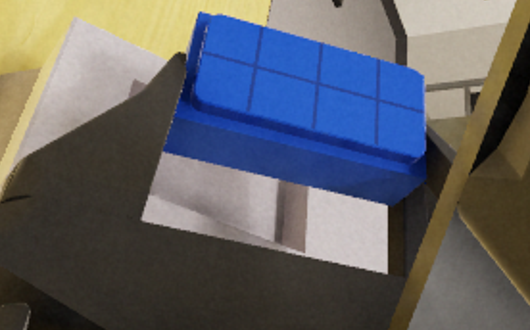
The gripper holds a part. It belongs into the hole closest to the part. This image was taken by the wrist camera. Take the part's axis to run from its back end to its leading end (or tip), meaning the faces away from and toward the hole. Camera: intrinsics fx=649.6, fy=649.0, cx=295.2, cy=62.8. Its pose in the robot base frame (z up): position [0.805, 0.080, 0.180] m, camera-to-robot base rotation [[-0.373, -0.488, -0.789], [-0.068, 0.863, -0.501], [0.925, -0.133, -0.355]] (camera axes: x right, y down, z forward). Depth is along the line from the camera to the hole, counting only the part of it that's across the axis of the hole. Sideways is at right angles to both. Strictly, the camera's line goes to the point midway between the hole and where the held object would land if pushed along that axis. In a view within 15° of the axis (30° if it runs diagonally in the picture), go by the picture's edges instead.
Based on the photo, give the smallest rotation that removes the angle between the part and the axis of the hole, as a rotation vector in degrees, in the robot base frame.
[3, -16, -6]
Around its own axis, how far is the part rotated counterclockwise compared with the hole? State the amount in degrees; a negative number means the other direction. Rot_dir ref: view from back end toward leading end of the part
1
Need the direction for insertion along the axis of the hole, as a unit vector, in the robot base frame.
[-0.54, 0.19, -0.82]
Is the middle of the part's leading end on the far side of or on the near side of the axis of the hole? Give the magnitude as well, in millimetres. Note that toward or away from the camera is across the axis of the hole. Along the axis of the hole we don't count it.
4.9 mm to the near side
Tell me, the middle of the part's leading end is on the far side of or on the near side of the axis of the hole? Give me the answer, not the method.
near side
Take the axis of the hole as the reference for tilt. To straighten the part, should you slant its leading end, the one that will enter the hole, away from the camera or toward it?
toward
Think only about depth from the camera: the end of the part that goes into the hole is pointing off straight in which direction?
Away from the camera
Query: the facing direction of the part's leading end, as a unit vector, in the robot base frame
[-0.76, 0.09, -0.64]
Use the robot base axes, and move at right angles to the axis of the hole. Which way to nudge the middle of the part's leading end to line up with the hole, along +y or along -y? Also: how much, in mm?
6.4 mm -y
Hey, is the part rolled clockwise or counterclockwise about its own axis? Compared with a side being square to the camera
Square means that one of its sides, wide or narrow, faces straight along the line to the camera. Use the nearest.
counterclockwise
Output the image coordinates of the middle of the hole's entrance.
[219, 166]
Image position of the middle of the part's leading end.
[287, 128]
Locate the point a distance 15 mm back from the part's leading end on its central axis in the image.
[305, 101]
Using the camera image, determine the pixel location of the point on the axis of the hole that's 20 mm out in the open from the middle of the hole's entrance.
[253, 137]
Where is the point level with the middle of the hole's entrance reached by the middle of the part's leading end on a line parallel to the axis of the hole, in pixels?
[219, 185]
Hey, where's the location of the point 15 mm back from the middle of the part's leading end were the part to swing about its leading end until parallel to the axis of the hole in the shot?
[320, 100]
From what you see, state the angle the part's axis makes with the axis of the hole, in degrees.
18
